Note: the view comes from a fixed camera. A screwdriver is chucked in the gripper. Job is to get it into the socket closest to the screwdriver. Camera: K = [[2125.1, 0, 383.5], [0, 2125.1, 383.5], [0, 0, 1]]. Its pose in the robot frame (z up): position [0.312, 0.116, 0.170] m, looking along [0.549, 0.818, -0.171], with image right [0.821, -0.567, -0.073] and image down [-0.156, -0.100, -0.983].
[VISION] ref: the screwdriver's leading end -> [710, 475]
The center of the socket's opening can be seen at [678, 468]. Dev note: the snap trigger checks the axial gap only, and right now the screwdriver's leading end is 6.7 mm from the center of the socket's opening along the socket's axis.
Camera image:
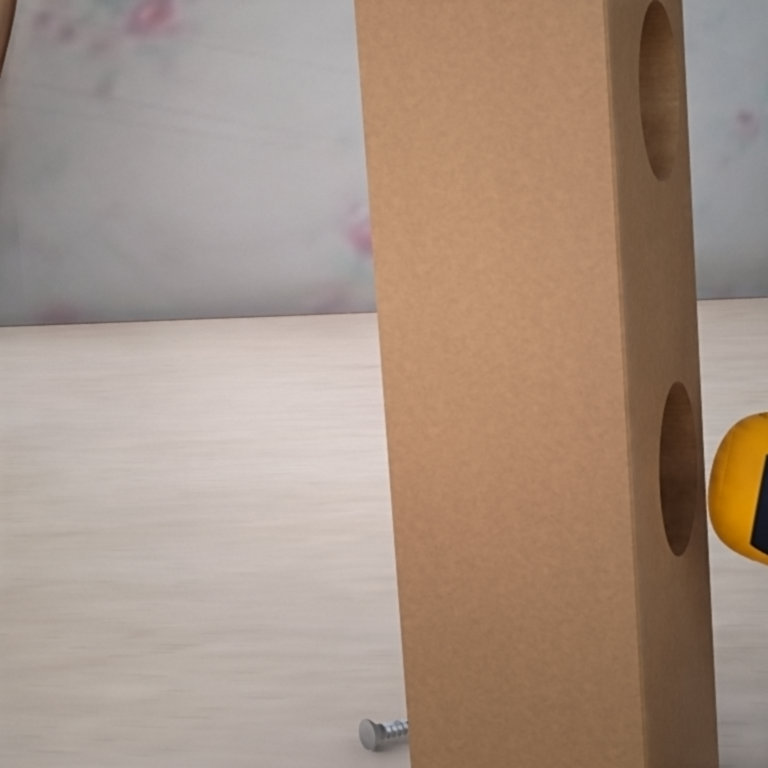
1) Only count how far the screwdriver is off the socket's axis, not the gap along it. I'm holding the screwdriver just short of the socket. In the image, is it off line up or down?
down

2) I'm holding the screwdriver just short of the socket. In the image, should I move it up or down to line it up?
up

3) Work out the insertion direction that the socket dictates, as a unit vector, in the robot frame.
[-0.58, 0.82, 0.00]

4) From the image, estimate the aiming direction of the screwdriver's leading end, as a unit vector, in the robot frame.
[-0.65, 0.73, 0.21]

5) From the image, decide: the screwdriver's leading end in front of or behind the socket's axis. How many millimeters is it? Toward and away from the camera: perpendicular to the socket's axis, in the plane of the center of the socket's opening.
2 mm in front

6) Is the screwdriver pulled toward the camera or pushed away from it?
pulled

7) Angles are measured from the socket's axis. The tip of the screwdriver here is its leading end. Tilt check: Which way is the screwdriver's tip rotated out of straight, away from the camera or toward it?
The tip is rotated 9° toward the camera.

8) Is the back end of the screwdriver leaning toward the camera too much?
No

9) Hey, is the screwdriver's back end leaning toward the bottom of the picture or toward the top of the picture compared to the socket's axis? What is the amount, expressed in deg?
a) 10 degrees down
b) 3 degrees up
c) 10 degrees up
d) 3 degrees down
a

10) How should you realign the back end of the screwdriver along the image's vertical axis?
Tilt it up

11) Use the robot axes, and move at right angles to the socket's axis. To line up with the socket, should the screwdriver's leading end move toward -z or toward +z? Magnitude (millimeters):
1 mm +z
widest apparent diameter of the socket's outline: 176 px
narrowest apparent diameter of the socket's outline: 38 px
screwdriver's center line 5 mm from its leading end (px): [736, 480]
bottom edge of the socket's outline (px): [678, 556]
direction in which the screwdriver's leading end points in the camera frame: [-0.96, -0.18, 0.21]
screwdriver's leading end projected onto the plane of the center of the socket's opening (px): [676, 475]
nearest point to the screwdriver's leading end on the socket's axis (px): [713, 468]
